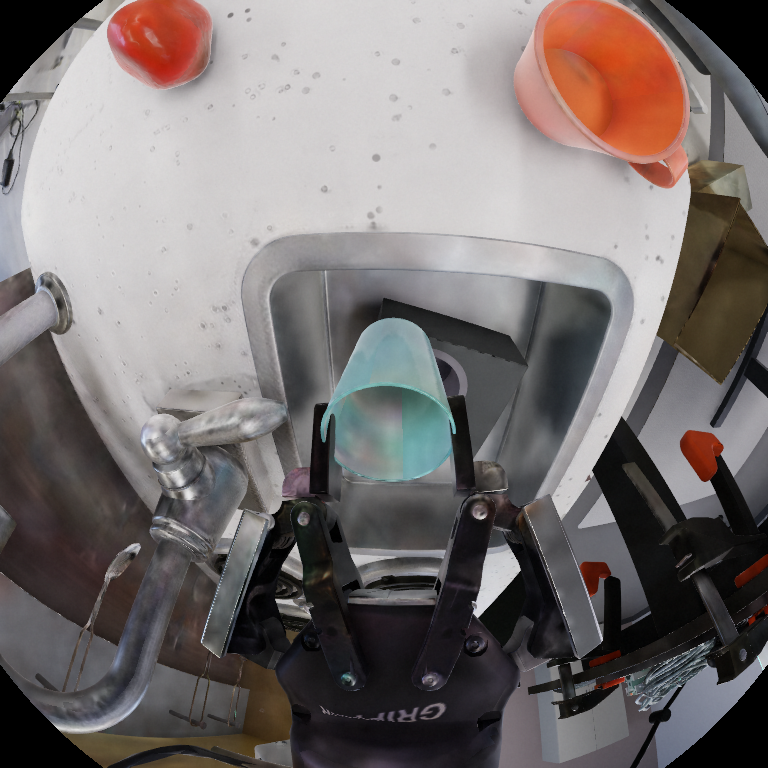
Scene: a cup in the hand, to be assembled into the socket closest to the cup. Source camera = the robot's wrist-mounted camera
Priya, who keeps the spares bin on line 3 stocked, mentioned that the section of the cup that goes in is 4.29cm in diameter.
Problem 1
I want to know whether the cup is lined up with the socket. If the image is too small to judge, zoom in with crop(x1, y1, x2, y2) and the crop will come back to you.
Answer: crop(250, 210, 570, 530)
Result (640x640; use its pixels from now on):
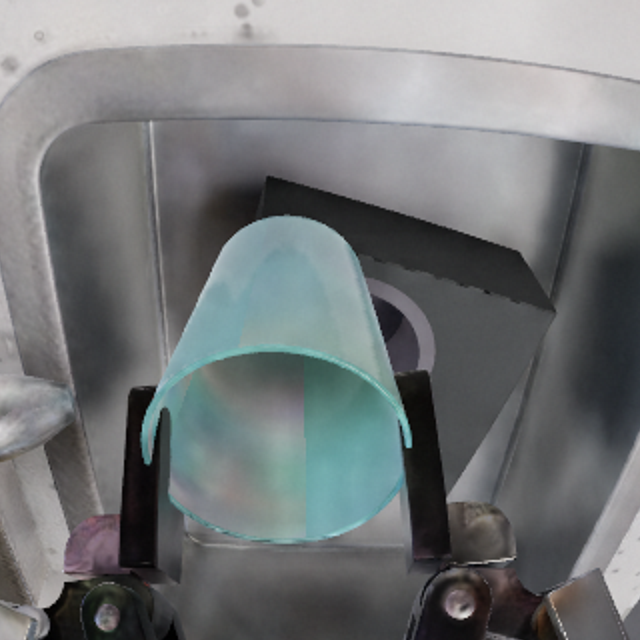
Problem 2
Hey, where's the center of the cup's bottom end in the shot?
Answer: (288, 282)
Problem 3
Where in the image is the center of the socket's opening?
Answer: (340, 358)
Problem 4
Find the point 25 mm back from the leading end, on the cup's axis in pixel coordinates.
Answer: (285, 333)
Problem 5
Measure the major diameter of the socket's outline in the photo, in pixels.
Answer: 158
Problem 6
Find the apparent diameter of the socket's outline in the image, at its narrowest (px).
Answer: 128
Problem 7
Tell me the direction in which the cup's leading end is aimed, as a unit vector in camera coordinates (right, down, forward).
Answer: [0.05, -0.55, 0.84]
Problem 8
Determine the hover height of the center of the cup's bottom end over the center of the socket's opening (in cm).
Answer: 0.56
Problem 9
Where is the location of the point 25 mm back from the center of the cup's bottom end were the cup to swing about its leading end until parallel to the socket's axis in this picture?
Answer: (286, 335)
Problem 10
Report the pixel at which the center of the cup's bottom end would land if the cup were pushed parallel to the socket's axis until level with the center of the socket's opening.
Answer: (288, 272)
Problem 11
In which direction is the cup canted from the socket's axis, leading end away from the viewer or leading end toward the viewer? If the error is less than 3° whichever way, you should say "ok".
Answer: ok
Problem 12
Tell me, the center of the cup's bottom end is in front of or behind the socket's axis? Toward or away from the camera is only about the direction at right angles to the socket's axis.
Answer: In front
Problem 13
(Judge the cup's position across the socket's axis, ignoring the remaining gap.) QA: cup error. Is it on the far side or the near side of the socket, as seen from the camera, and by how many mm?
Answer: Near side, 28.8 mm
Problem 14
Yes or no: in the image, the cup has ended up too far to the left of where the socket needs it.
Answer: Yes
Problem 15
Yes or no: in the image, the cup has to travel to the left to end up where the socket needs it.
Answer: No
